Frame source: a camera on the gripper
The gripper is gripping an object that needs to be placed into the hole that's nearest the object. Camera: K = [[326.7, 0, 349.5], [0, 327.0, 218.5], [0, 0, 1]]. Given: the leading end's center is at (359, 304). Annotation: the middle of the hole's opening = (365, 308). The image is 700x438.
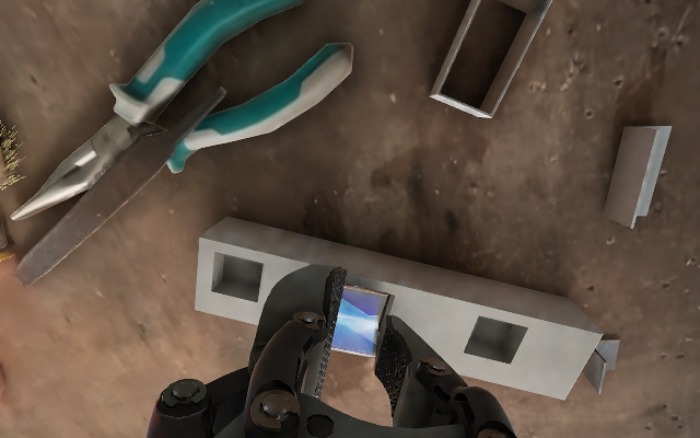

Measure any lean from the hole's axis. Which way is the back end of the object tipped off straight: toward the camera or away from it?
The back end is tipped away from the camera.
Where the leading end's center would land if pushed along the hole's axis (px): (360, 294)
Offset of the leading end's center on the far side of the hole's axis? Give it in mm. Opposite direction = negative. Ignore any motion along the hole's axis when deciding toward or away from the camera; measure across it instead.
-7.5
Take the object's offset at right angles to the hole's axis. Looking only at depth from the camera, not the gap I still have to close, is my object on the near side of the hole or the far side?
It's on the near side.
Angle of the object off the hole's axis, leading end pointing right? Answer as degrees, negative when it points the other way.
-1
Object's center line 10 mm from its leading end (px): (358, 321)
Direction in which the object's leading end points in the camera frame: [0.08, -0.48, 0.87]
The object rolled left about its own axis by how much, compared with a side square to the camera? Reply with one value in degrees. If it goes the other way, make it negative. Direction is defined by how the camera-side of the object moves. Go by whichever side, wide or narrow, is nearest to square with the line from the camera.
-9
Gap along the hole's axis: 8.1 mm
